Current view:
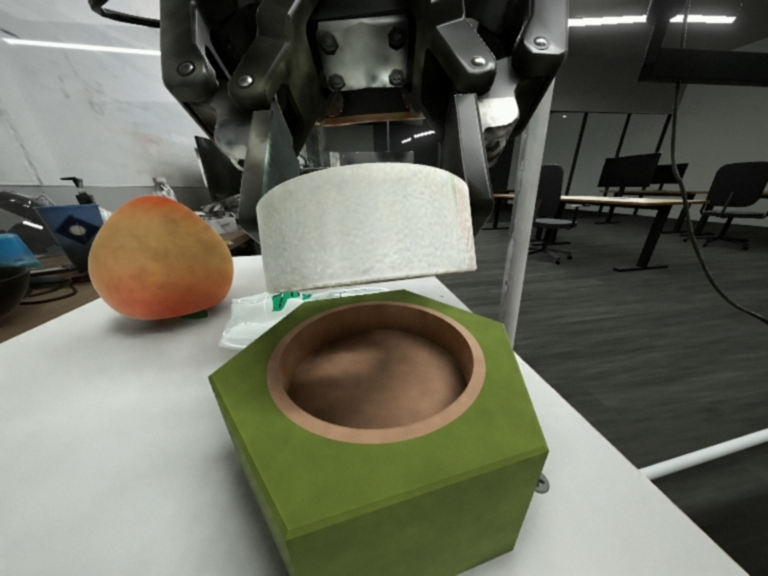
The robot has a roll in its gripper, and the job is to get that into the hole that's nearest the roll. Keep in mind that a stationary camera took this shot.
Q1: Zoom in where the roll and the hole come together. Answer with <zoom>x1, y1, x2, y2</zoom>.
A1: <zoom>230, 220, 570, 560</zoom>
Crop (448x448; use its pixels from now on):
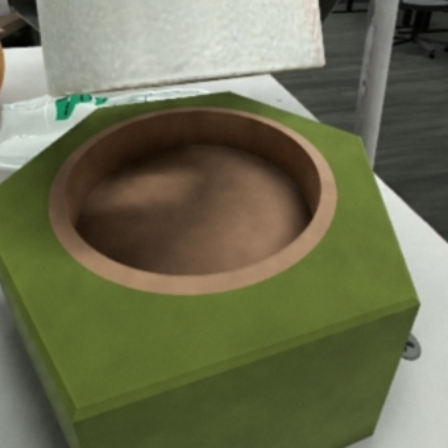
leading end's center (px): [189, 82]
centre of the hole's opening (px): [193, 164]
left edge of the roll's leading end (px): [59, 96]
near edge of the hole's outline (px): [198, 275]
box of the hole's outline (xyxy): [64, 111, 320, 275]
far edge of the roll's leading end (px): [192, 83]
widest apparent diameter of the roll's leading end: 277 px
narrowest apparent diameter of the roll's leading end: 5 px
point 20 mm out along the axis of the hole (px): [191, 86]
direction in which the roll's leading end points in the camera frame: [0.11, 0.99, 0.02]
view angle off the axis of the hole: 54°
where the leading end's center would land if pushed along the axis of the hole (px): [192, 164]
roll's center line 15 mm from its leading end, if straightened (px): [186, 10]
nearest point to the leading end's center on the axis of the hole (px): [190, 82]
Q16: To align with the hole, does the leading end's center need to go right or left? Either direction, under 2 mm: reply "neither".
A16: neither
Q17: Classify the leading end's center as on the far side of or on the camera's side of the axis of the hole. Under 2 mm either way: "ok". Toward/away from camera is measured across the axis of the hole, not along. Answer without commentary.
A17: ok
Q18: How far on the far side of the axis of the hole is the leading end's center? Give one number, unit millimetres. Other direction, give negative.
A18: 0.3
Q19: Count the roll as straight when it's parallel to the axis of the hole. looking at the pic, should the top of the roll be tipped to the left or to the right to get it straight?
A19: right
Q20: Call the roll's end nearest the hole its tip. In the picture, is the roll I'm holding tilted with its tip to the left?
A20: No
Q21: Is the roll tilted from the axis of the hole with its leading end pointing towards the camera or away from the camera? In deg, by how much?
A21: towards, 22°
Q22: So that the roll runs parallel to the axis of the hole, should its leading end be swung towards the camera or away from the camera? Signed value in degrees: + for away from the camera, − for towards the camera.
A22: 22
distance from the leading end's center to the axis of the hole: 0.4 mm
